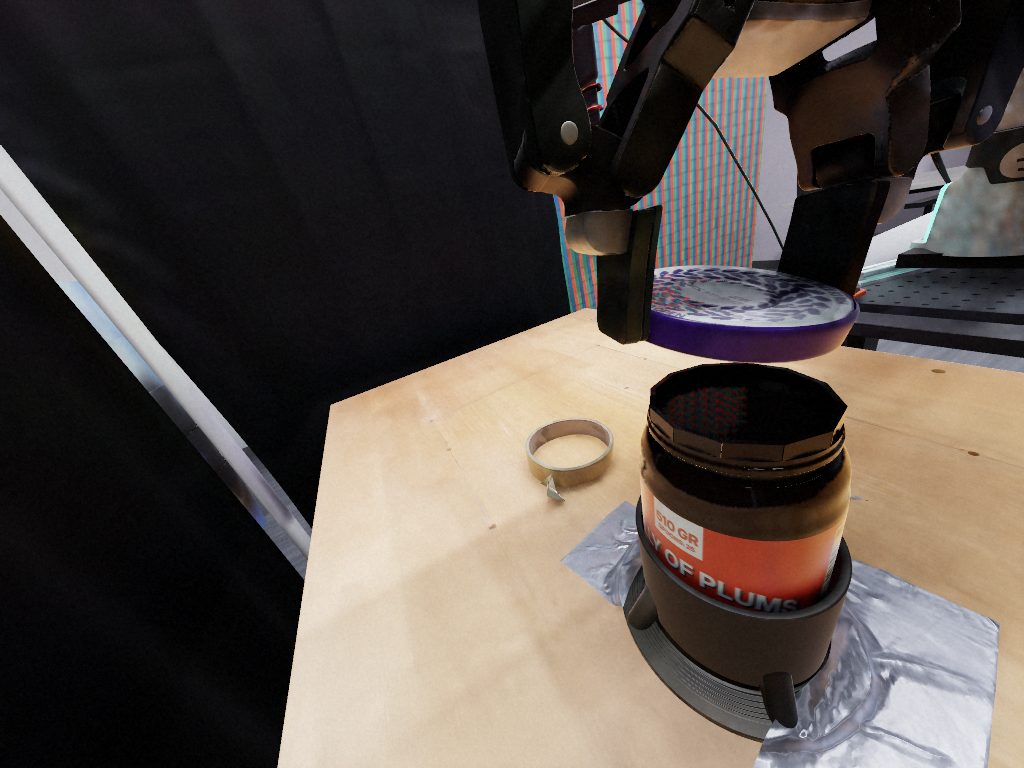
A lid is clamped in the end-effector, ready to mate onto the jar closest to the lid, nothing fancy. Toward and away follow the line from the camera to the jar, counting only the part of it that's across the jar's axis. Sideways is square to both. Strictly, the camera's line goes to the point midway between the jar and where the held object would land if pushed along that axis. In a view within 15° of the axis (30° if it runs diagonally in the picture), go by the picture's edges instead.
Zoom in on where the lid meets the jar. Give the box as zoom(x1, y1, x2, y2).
zoom(560, 190, 1020, 650)
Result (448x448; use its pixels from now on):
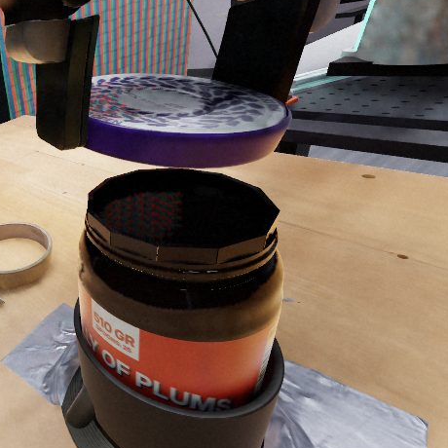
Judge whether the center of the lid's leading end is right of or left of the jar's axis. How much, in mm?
left, 7.2 mm
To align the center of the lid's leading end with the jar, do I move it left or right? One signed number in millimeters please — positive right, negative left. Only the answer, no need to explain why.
7.2
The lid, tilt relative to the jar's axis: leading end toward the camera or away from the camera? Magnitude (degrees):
away, 1 degree
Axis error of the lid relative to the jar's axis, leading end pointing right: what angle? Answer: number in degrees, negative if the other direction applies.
-12
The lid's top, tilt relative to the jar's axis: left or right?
right
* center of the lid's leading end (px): (149, 124)
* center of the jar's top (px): (169, 200)
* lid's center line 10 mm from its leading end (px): (157, 96)
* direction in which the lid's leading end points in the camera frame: [0.06, 0.84, 0.53]
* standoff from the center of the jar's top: 31.3 mm
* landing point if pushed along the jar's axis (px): (147, 201)
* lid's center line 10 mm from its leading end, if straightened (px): (150, 96)
